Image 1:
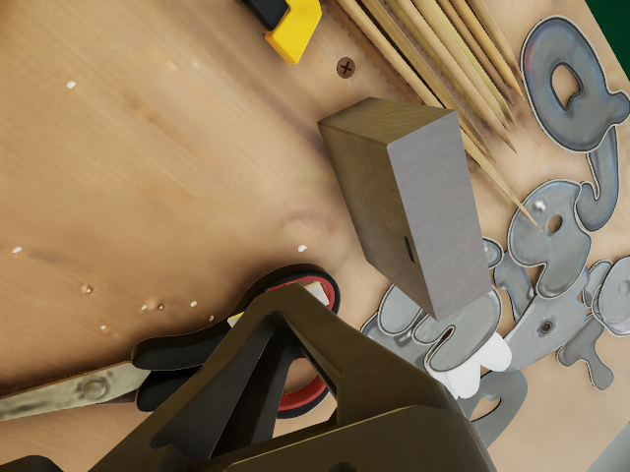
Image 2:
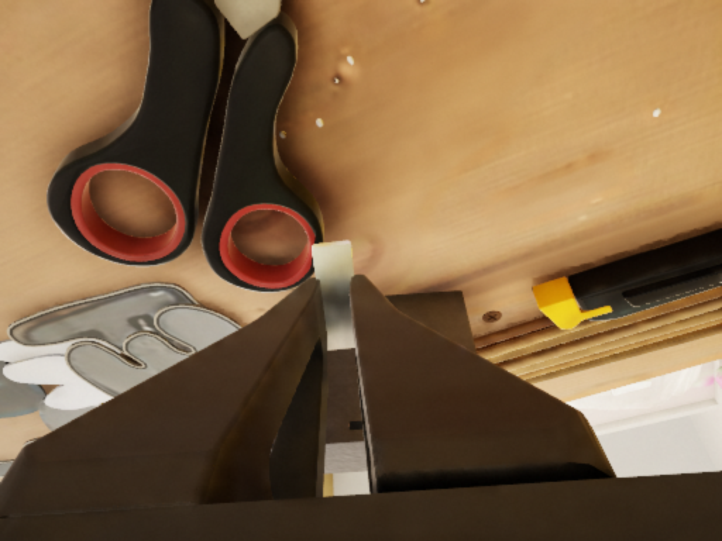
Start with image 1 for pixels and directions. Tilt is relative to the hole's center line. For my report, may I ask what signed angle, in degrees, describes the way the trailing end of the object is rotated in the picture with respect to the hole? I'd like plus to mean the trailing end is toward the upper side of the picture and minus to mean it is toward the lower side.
+6°

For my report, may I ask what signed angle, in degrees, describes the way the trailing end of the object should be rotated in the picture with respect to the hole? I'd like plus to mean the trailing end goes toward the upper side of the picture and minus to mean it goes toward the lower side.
-6°

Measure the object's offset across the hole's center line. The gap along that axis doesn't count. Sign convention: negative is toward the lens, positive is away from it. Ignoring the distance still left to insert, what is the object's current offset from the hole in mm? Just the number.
8.8

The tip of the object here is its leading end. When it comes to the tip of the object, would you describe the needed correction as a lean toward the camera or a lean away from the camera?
Away

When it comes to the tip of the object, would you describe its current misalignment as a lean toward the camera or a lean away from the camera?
Toward

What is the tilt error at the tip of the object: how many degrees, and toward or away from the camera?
12° toward the camera
